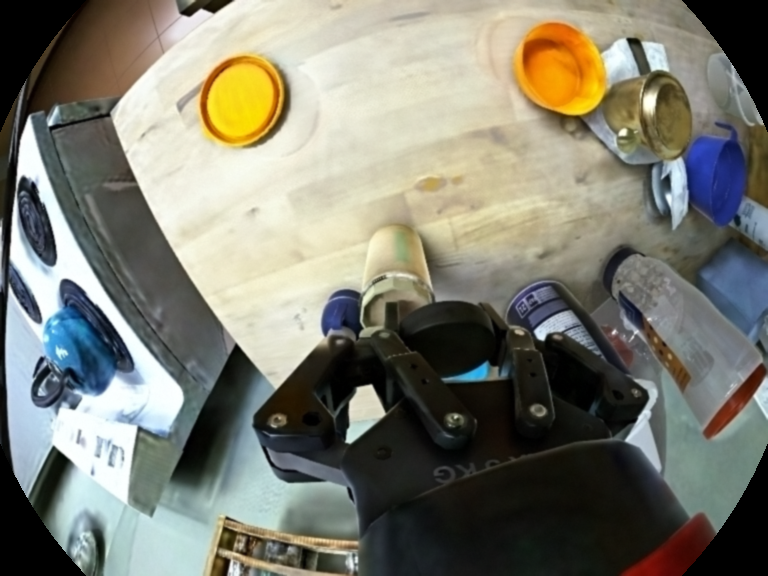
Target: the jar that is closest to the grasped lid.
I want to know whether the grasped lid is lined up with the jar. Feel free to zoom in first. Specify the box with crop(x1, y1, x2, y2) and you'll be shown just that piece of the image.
crop(310, 190, 560, 440)
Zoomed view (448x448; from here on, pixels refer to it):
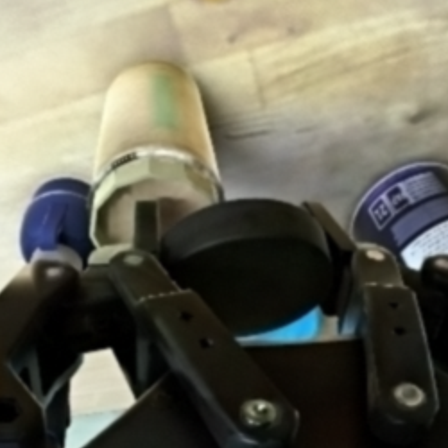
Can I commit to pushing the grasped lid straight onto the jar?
No. Swing the grasped lid's back end 10° toward the camera, pivoting on its leading end. Shift the grasped lid 25 mm left and 4 mm away from the camera. Then push it straight on.
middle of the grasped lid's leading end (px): [240, 257]
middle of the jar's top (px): [156, 230]
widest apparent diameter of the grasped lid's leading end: 173 px
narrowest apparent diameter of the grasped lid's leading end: 106 px
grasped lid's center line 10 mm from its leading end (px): [244, 285]
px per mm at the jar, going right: 3.1
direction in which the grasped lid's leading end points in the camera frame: [0.02, -0.68, 0.73]
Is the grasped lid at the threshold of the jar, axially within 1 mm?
no
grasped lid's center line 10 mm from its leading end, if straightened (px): [244, 281]
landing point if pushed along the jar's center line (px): [231, 213]
